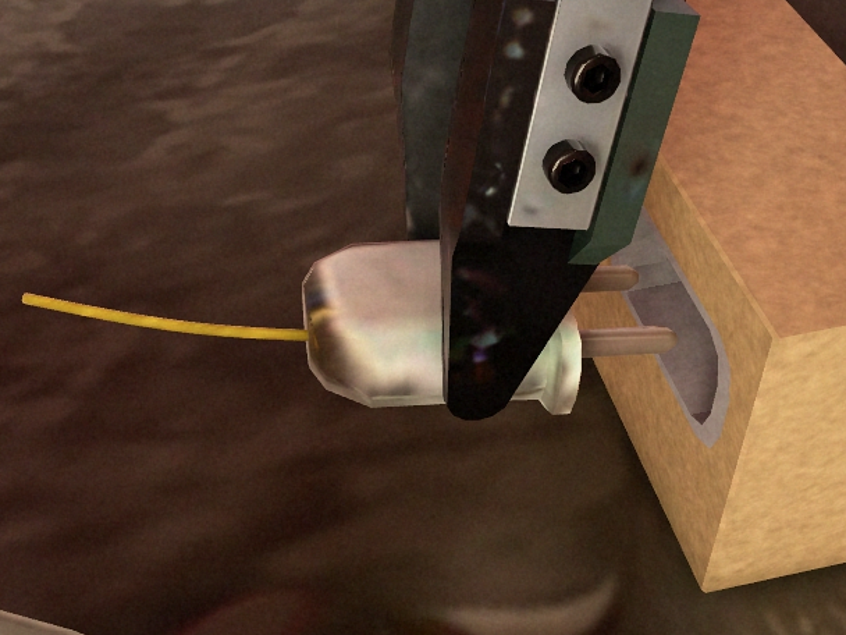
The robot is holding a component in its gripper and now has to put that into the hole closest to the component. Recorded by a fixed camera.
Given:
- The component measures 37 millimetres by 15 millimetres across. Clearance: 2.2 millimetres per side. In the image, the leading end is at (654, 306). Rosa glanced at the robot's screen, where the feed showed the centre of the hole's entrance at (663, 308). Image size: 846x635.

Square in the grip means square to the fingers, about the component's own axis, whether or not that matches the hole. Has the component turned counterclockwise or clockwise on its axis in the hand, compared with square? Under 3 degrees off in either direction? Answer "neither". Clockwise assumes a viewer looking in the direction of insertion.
neither
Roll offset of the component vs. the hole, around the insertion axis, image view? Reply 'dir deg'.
ccw 11
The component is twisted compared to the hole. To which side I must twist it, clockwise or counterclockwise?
Clockwise
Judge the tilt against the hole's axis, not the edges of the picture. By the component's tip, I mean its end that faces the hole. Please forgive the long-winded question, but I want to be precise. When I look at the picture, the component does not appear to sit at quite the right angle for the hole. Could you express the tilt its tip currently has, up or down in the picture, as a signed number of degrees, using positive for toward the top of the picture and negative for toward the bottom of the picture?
-8°
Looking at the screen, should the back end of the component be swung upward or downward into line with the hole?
downward
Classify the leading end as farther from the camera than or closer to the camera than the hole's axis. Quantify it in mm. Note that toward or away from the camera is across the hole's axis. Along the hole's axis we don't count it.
closer, 14 mm
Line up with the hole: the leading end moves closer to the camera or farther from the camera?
farther
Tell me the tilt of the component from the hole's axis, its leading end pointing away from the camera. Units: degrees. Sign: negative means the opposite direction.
1
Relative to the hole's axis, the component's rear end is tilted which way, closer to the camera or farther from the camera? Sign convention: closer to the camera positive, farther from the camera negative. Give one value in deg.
1
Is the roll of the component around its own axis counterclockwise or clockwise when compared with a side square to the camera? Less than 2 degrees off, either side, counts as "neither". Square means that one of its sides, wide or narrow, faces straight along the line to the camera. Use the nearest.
clockwise
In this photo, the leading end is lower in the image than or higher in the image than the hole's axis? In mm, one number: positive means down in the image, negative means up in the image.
-1
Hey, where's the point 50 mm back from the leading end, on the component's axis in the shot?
(323, 323)
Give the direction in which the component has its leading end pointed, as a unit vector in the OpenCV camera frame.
[0.99, -0.06, 0.12]
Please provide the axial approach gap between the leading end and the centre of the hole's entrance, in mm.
7 mm
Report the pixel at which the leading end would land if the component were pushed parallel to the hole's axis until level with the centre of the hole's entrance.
(696, 298)
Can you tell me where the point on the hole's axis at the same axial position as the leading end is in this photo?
(625, 316)
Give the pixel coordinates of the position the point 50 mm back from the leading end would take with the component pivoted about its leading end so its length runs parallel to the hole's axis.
(328, 369)
